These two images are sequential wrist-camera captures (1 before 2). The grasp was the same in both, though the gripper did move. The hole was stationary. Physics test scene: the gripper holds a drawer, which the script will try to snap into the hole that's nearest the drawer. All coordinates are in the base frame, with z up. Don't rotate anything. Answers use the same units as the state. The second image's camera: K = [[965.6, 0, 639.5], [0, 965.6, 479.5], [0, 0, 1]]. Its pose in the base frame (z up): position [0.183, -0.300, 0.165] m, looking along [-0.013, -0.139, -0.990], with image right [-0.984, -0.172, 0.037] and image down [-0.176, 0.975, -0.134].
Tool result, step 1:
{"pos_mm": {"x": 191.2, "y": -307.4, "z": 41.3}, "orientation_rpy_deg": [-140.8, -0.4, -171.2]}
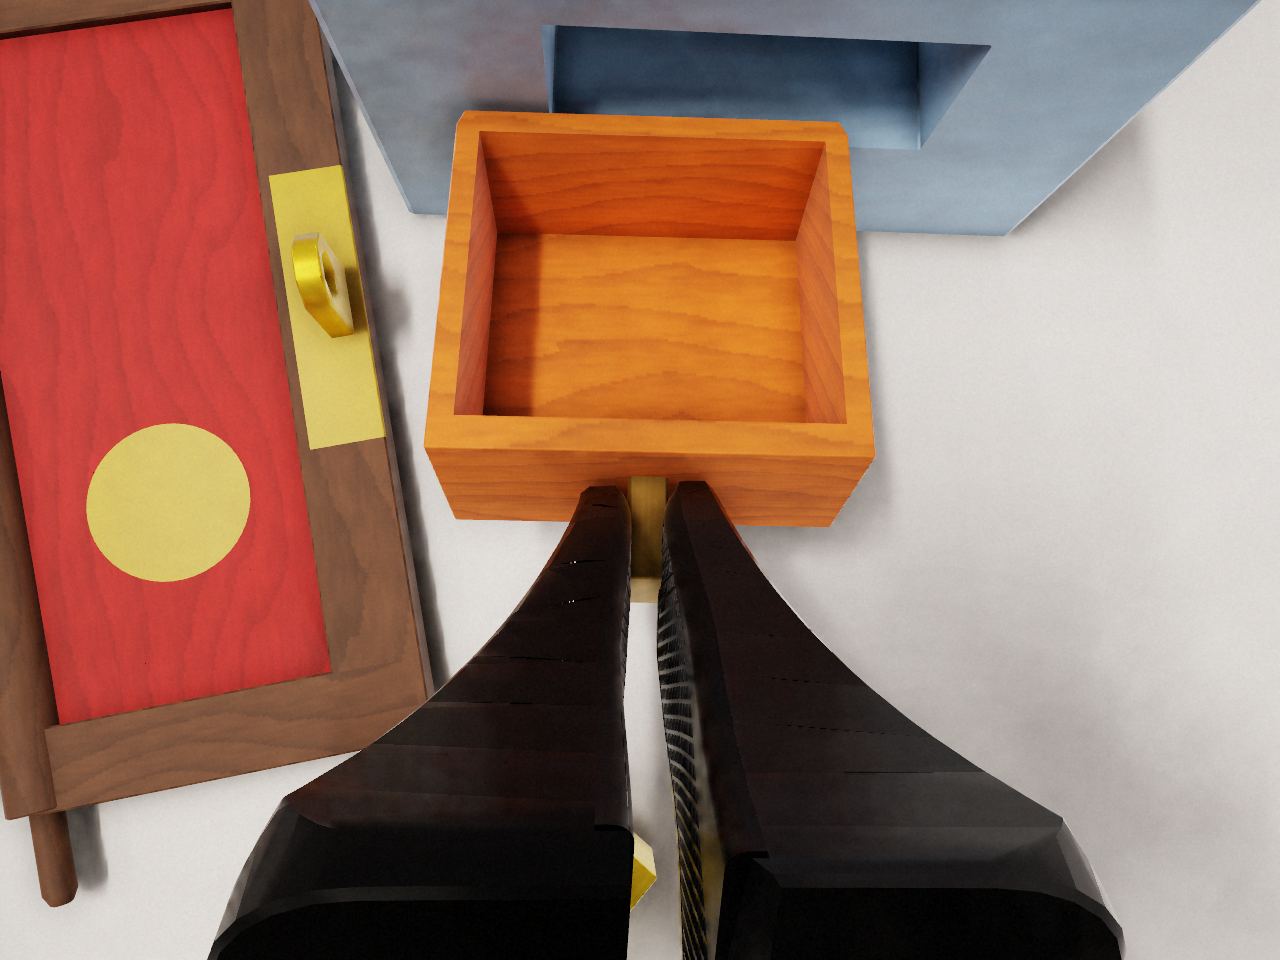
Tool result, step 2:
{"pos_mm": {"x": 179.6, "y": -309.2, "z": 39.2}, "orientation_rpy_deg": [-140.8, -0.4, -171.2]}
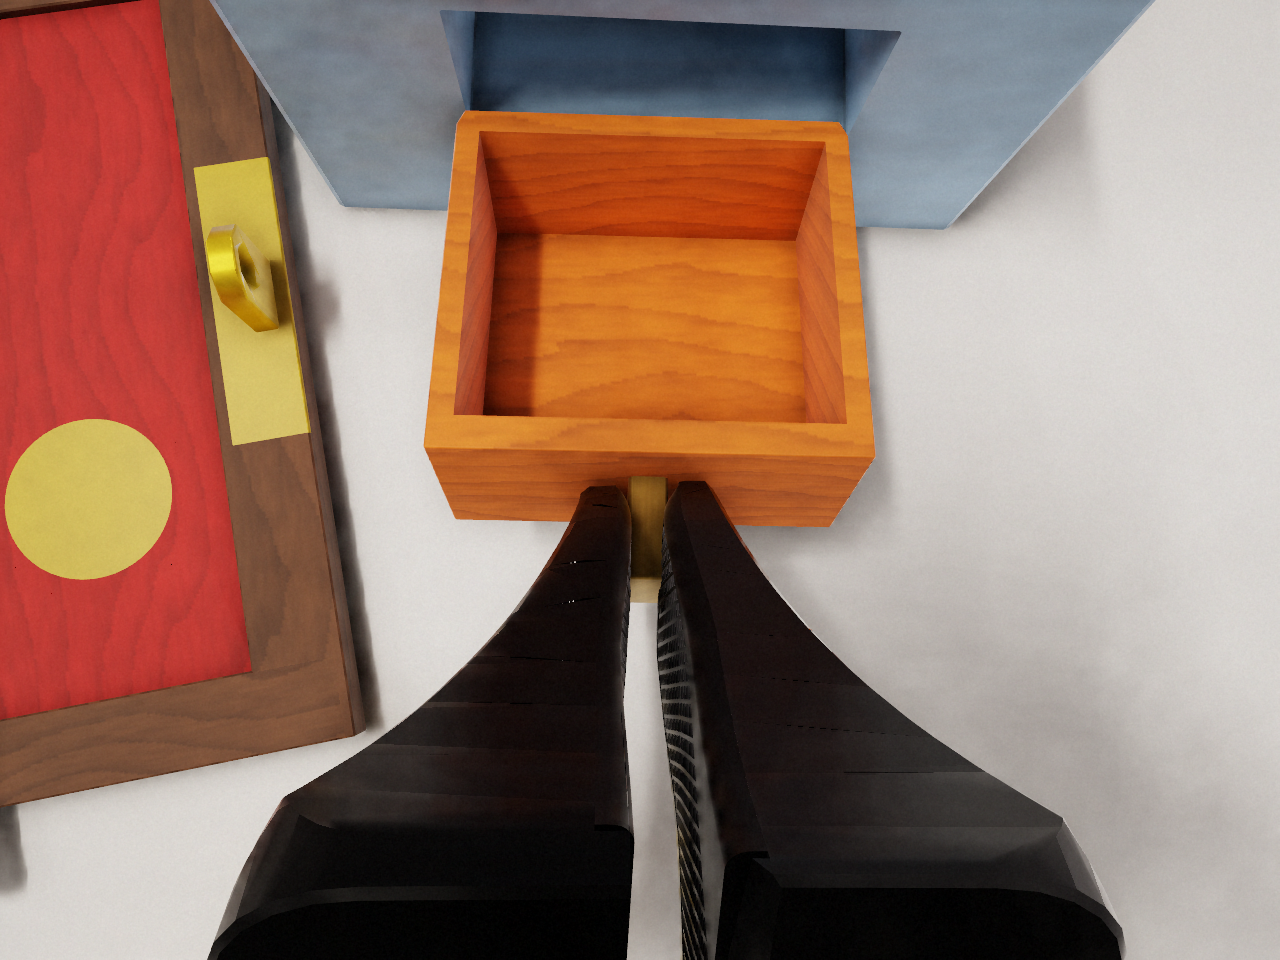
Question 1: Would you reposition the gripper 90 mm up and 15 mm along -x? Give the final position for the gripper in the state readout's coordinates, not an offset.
{"x": 164.6, "y": -309.2, "z": 129.2}
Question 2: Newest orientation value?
[-140.8, -0.4, -171.2]
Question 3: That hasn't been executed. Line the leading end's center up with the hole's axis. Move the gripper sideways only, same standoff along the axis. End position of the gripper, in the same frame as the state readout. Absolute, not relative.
{"x": 178.5, "y": -309.4, "z": 56.6}
